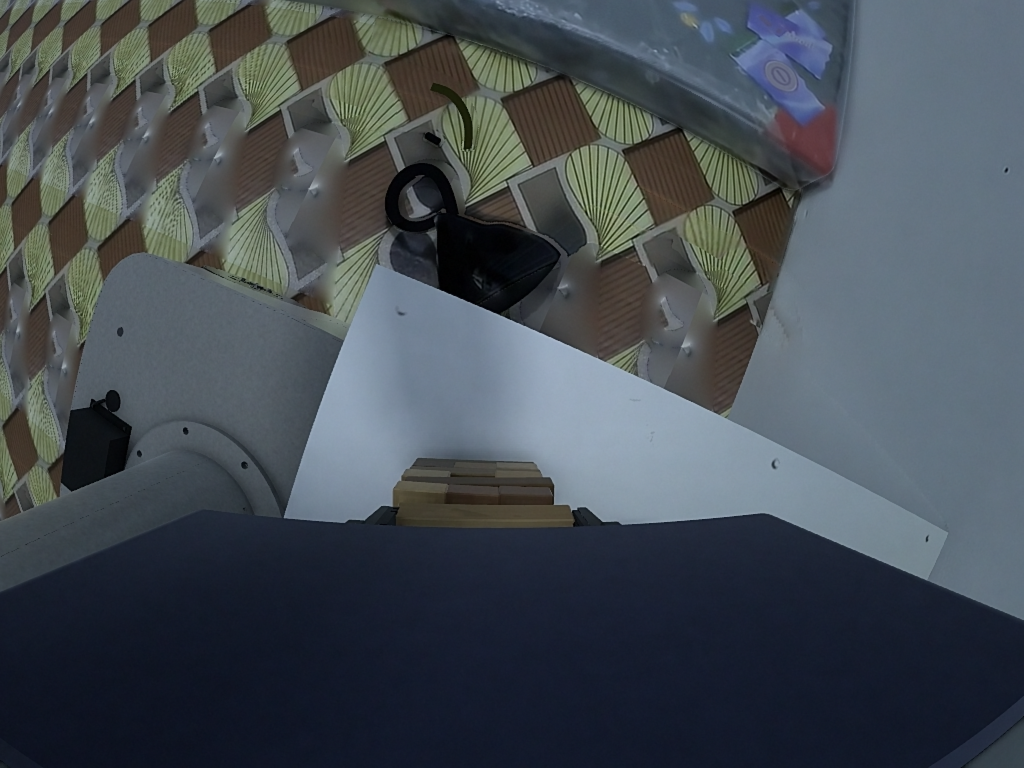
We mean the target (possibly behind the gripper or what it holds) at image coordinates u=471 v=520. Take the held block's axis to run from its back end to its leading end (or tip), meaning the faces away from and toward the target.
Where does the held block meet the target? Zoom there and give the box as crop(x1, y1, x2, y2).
crop(340, 410, 620, 690)
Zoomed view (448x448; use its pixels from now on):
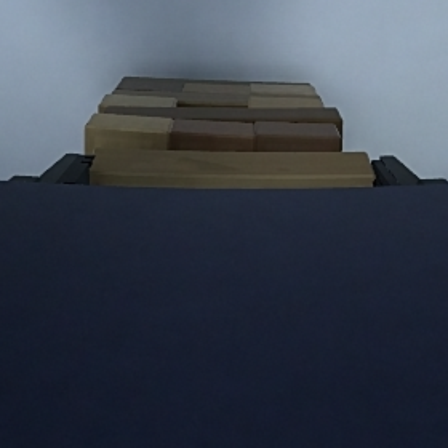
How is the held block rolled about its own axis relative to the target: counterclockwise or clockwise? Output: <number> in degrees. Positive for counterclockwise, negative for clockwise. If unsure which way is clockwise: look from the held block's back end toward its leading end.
1
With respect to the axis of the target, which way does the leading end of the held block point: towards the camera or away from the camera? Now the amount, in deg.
towards, 8°
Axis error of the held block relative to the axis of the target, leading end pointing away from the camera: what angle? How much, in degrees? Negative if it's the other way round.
-8
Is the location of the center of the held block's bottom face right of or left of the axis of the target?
right
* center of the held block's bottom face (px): (230, 190)
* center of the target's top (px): (210, 176)
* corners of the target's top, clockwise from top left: (167, 132), (256, 135), (252, 218), (166, 215)
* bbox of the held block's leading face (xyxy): [93, 146, 367, 226]
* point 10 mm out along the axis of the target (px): (209, 190)
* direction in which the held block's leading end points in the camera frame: [-0.05, -0.20, 0.98]
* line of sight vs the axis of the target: 20°
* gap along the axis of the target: 7.7 mm
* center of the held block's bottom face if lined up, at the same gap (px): (209, 187)
